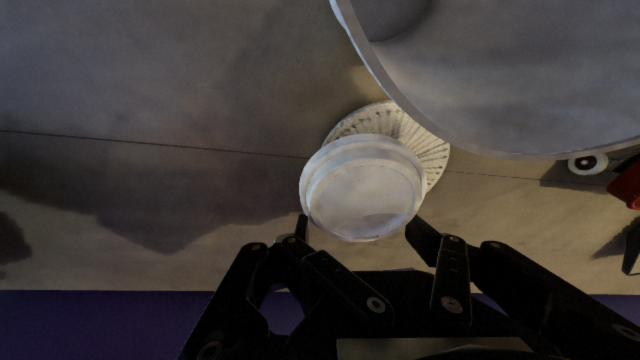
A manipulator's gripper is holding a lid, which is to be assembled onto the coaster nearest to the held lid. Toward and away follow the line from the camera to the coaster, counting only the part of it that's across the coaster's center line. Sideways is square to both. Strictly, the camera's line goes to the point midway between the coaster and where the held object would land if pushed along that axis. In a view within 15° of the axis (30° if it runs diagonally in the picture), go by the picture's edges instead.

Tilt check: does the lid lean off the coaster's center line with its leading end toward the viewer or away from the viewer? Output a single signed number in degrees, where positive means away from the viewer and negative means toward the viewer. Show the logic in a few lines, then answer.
Leading end at (359, 190)
10 mm back along its center line: (361, 199)
If it were straight, that would be at (362, 199)
The difference has a component of 0.4 px toward the viewer
At about 1.04 px/mm, that's 0.4 / 1.04 = 0.4 mm
Its rear end leans asin(0.4 / 10) = 2° that way, so its leading end points away from the viewer
=> 2
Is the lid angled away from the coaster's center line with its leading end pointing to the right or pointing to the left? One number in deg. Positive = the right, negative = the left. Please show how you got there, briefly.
Leading end at (359, 190)
10 mm back along its center line: (361, 199)
If it were straight, that would be at (362, 199)
The difference has a component of 0.6 px to the left
At about 1.43 px/mm, that's 0.6 / 1.43 = 0.4 mm
Its rear end leans asin(0.4 / 10) = 2° that way, so its leading end points to the right
=> 2
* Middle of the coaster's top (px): (382, 170)
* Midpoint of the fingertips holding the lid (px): (354, 219)
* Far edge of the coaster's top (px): (398, 211)
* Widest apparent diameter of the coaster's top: 140 px
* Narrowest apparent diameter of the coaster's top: 106 px
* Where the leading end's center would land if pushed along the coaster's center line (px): (355, 178)
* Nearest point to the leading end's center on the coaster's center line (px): (389, 182)
